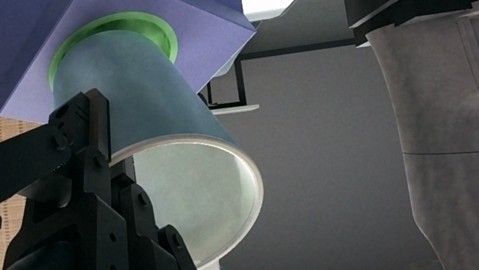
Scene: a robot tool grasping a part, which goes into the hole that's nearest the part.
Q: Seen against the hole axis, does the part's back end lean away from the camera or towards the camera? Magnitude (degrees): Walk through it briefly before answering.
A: If it were straight, the part would be seen about 50° from end-on
It's seen about 33° from end-on
Its back end leans 50 - 33 = 17° towards the camera, so its leading end points away from the camera
Answer: towards, 17°
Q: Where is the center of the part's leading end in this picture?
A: (111, 82)
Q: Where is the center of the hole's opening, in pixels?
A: (114, 66)
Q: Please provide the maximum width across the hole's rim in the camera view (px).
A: 120 px
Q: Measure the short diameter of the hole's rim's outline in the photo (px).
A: 79 px
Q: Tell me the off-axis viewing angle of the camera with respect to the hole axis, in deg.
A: 49°
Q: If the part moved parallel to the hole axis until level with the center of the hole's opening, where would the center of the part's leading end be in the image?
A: (106, 70)
